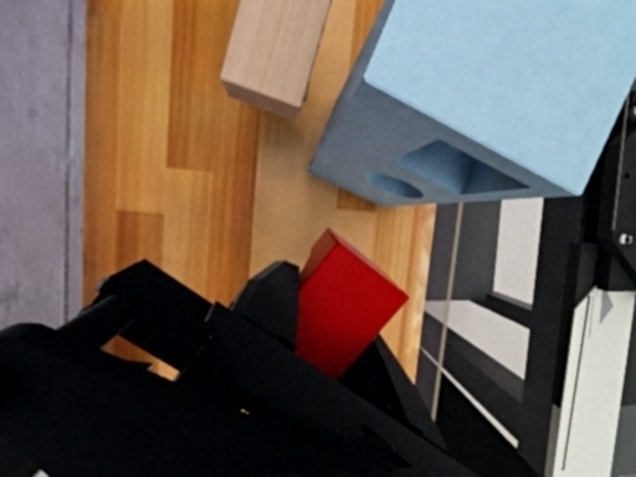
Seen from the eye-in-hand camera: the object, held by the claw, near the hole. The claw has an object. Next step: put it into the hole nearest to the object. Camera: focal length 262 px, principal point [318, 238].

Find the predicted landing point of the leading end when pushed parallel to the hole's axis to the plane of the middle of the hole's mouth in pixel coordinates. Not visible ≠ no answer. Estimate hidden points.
[407, 158]
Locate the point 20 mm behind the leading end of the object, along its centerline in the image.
[329, 300]
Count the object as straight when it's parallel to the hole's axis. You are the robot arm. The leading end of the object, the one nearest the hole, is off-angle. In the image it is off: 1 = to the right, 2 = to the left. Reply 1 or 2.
1
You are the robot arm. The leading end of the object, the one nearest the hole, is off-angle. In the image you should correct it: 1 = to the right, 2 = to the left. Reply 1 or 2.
2
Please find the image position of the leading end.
[364, 258]
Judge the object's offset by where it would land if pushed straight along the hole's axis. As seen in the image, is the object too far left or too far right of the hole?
Too far left
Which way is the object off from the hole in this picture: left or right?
left
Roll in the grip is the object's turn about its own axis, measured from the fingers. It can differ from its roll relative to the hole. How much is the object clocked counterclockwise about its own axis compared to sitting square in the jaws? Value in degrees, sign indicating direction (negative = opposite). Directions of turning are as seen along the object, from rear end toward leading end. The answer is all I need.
-1
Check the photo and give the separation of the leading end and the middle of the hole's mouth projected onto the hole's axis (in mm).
38.0
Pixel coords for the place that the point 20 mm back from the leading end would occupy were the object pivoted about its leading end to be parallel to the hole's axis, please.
[342, 309]
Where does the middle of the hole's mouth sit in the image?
[451, 172]
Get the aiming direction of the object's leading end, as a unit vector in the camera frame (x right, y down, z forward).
[0.63, -0.77, -0.11]
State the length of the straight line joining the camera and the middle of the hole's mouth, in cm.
10.1 cm
